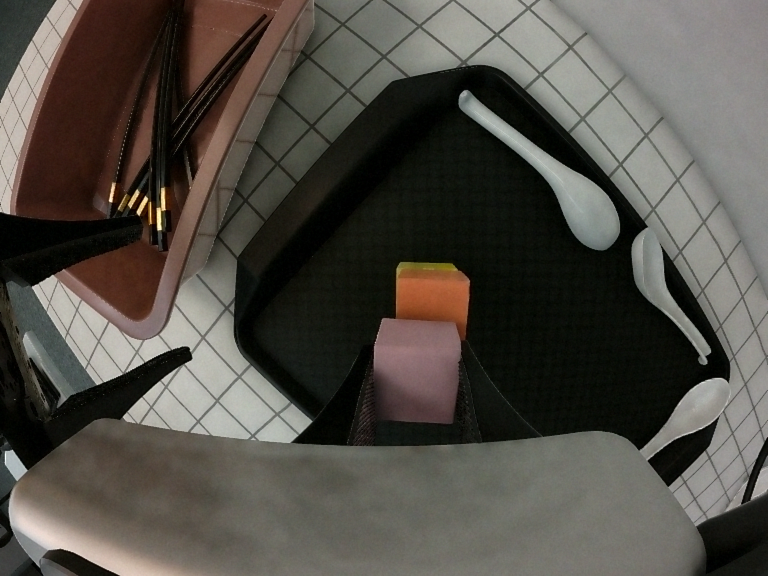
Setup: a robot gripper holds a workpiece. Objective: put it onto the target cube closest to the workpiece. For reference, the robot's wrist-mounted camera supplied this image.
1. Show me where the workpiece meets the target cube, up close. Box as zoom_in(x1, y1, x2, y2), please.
zoom_in(300, 210, 550, 460)
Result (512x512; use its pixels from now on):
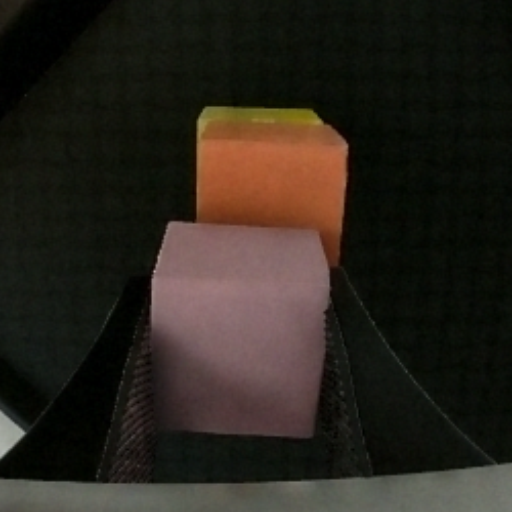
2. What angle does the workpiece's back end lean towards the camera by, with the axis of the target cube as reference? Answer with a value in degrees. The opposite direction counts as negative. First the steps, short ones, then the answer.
Leading end at (238, 293)
30 mm back along its center line: (237, 354)
If it were straight, that would be at (235, 344)
The difference has a component of 9.5 px further from the camera
At about 4.63 px/mm, that's 9.5 / 4.63 = 2.1 mm
Its back end leans asin(2.1 / 30) = 4° that way, so its leading end points nearer to the camera
So: -4
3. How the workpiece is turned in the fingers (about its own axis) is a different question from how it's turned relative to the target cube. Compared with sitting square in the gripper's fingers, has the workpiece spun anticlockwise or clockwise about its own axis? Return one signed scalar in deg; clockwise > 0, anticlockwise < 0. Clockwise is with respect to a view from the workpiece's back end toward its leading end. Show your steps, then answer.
Across its leading end, its midline runs from (165, 288) to (311, 297)
Square in the fingers, that would run from (165, 296) to (311, 290)
So it's rolled about 6° clockwise
So: 6
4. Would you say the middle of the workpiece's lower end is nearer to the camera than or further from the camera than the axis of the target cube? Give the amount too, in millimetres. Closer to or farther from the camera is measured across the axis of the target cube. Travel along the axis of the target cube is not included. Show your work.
Leading end at (238, 293), target cube at (271, 214)
Gap along the axis ≈ 3.7 mm
Pushed straight on, it lands at (238, 288)
Its miss has a component of 73.3 px further from the camera
Scale that way ≈ 4.09 px/mm
Offset = 73.3 / 4.09 = 17.9 mm
So: Further, 17.9 mm
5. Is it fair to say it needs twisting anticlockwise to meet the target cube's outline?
Yes
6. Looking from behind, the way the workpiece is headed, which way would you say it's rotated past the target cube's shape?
Clockwise.
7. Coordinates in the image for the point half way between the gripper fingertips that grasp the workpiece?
(238, 297)
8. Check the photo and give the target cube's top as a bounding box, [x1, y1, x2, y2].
[195, 138, 349, 287]
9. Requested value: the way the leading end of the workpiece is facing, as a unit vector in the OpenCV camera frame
[0.09, -0.23, 0.97]
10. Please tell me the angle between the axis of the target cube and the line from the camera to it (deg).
14 deg
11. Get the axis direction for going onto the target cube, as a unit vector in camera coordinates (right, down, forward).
[0.10, -0.17, 0.98]
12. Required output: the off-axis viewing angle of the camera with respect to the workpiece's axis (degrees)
24 deg
